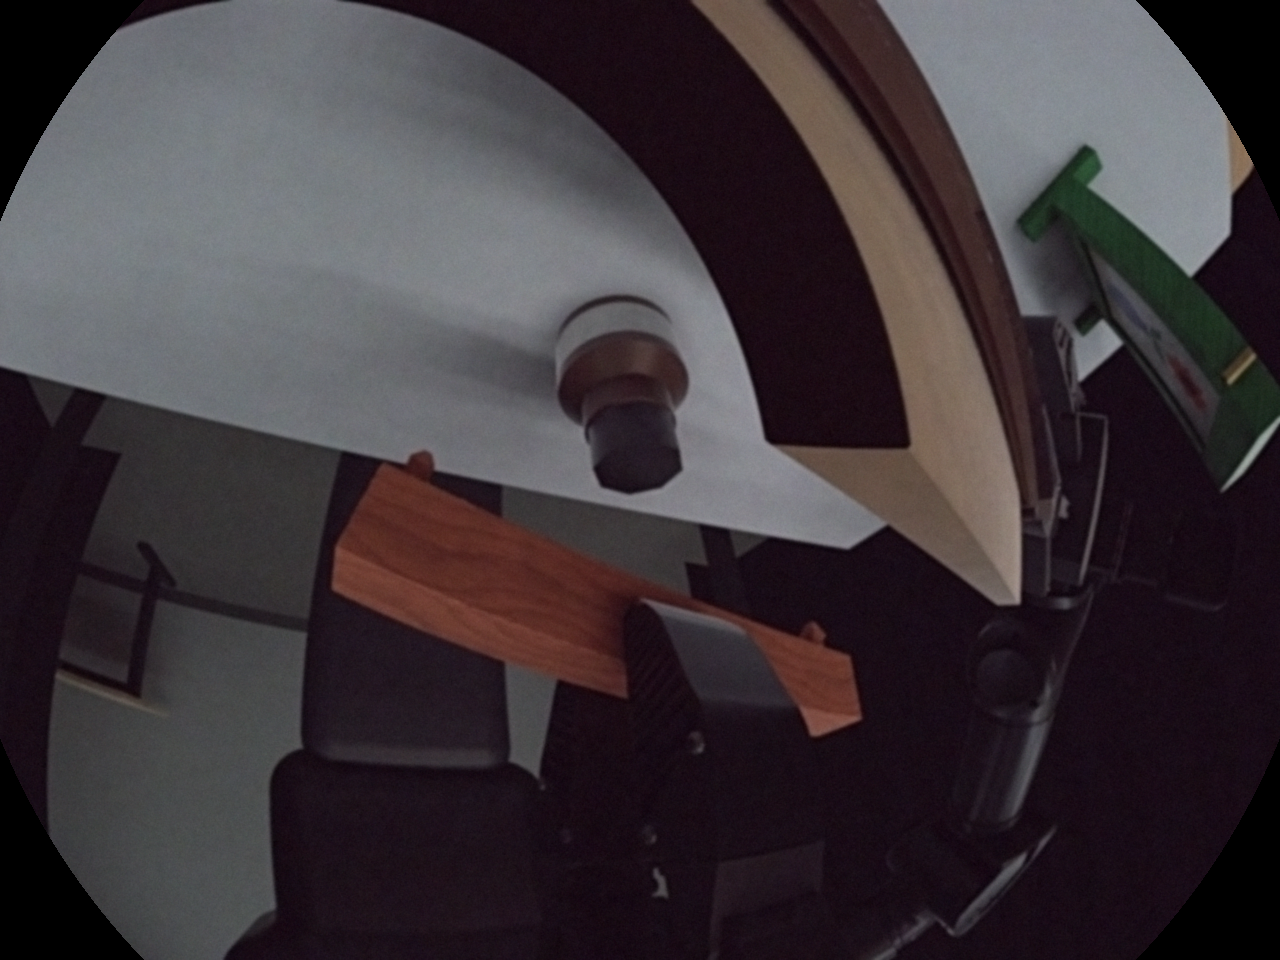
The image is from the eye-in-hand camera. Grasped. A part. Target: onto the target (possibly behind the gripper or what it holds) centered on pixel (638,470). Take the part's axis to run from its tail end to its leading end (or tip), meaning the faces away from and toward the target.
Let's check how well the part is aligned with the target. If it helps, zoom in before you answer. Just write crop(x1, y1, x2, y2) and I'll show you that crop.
crop(280, 300, 830, 850)
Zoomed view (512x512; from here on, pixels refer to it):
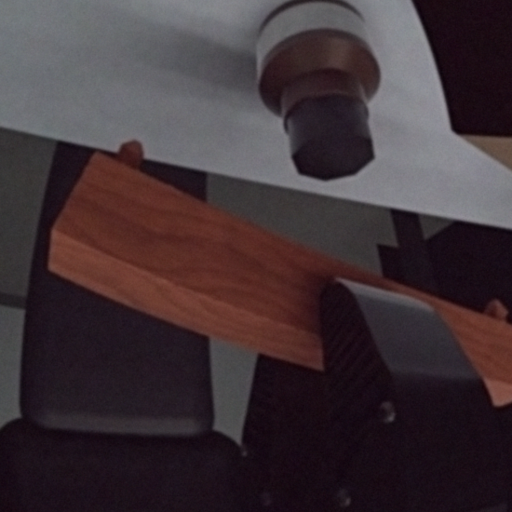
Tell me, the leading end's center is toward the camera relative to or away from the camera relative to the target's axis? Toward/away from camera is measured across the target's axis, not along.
toward
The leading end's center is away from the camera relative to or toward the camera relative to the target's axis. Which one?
toward
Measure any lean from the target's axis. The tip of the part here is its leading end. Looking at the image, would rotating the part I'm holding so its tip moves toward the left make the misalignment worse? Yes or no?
No
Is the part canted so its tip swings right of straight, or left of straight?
Right
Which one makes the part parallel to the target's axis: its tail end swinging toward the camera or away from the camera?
away
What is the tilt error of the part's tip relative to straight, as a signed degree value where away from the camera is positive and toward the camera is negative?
+14.0°
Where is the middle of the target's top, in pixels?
(333, 158)
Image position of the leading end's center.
(348, 242)
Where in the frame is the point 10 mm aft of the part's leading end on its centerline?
(347, 268)
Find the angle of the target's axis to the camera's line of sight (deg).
55.5°
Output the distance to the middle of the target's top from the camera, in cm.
16.3 cm
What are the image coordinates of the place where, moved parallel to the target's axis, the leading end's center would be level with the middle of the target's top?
(332, 152)
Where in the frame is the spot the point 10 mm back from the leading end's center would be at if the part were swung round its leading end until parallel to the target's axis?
(353, 270)
